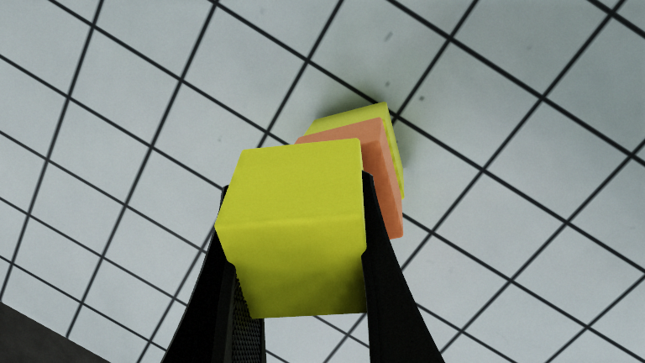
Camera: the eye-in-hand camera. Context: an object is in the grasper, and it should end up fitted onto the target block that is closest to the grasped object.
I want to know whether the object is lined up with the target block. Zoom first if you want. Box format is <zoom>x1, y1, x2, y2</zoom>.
<zoom>140, 0, 440, 300</zoom>
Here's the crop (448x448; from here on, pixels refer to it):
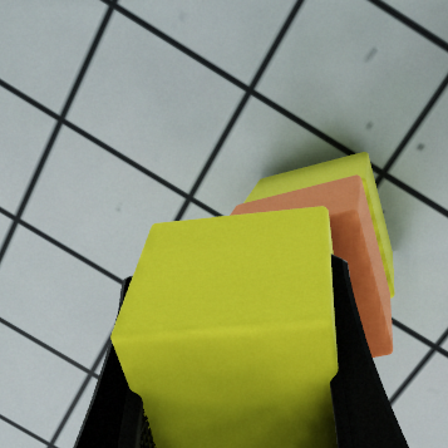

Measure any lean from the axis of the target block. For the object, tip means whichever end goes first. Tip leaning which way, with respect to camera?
Toward the camera.

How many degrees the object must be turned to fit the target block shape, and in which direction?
10° counterclockwise

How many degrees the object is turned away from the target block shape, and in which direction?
10° clockwise

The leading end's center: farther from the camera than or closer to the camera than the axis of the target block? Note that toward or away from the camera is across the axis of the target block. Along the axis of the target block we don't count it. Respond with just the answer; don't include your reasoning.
Closer

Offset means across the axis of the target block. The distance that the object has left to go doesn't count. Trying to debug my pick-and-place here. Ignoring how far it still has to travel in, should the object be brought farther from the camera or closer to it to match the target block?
Farther

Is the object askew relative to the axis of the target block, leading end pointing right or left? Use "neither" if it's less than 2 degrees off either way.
Left

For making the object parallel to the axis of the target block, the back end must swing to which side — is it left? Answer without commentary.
Yes

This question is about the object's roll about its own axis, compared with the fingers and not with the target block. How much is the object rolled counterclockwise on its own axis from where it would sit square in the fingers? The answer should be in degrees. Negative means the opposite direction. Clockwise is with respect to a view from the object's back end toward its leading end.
-1

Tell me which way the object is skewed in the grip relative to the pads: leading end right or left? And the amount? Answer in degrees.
0 degrees

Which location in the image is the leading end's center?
(252, 284)

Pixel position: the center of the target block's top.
(300, 301)

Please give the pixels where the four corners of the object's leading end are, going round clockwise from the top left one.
(150, 221), (327, 203), (343, 341), (189, 353)

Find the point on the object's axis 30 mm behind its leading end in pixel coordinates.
(239, 390)

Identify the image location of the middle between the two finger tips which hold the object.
(243, 283)

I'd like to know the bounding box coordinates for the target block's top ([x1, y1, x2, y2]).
[204, 209, 394, 382]

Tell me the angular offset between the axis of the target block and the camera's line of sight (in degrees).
25 degrees

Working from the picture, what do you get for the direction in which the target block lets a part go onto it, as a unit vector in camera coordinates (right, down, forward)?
[0.15, -0.36, 0.92]

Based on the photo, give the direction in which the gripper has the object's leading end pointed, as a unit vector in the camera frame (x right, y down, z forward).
[0.05, -0.59, 0.81]

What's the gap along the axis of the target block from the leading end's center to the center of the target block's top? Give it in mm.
6.6 mm

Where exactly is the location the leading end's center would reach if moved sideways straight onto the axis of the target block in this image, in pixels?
(297, 314)

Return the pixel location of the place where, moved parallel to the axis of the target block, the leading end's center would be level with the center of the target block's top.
(257, 273)
